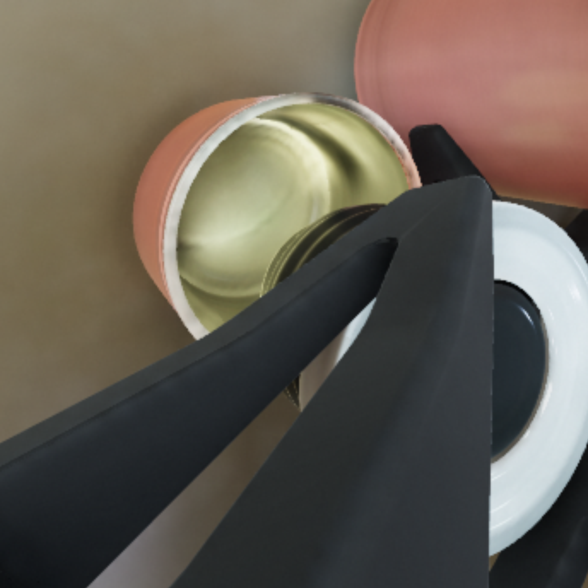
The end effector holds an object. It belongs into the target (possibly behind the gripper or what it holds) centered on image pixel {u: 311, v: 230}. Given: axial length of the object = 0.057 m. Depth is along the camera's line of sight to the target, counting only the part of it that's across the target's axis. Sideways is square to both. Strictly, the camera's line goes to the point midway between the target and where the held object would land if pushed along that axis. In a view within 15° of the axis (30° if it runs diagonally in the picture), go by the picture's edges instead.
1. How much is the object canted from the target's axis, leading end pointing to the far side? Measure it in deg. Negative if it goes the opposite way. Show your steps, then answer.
If it were straight, the object would be seen about 30° from end-on
It's seen about 29° from end-on
Its back end leans 30 - 29 = 1° to the near side, so its leading end points to the far side
Answer: +1

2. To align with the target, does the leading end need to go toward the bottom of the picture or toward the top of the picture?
up

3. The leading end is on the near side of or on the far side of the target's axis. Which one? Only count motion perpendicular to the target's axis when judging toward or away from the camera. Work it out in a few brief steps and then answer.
Leading end at (328, 289), target at (311, 230)
Gap along the axis ≈ 4.7 mm
Pushed straight in, it lands at (319, 284)
Its miss has a component of 31.7 px to the far side
Scale that way ≈ 3.84 px/mm
Offset = 31.7 / 3.84 = 8.3 mm
Answer: far side

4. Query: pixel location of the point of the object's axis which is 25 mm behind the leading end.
(385, 319)

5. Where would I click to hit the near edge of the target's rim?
(197, 172)

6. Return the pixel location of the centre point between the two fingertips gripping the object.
(540, 316)

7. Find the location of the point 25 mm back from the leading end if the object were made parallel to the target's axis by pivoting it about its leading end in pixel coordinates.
(385, 322)
